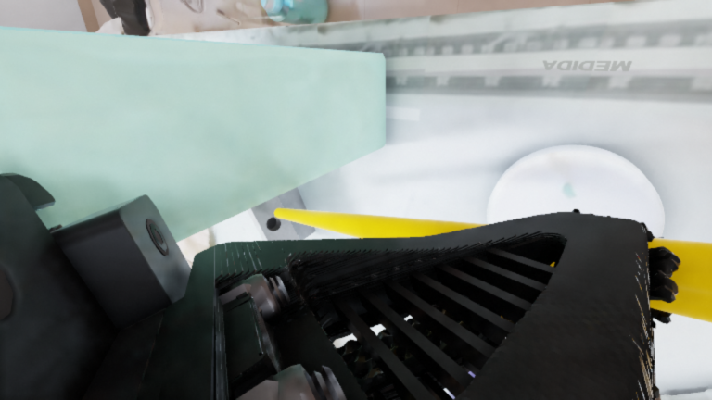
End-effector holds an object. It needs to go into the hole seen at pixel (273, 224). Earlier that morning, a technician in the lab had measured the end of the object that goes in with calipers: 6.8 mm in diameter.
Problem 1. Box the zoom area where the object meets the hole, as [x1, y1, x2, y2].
[240, 160, 340, 260]
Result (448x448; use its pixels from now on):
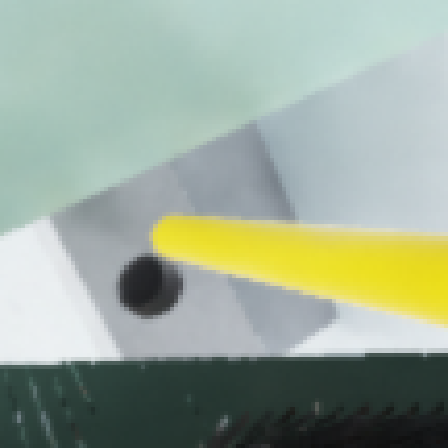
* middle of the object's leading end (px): (173, 236)
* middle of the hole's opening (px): (150, 286)
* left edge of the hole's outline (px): (117, 287)
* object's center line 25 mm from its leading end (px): (254, 249)
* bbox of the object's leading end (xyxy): [152, 214, 195, 258]
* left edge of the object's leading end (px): (152, 237)
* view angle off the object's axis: 24°
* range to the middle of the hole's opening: 20.8 cm
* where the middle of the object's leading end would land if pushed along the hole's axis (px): (151, 230)

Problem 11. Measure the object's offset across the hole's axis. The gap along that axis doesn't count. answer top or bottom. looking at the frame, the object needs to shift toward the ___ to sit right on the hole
bottom

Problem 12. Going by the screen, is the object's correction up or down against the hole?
The correction is down on the screen.

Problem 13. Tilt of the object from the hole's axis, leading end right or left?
left

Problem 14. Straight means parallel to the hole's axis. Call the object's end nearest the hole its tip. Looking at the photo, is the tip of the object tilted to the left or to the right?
To the left.
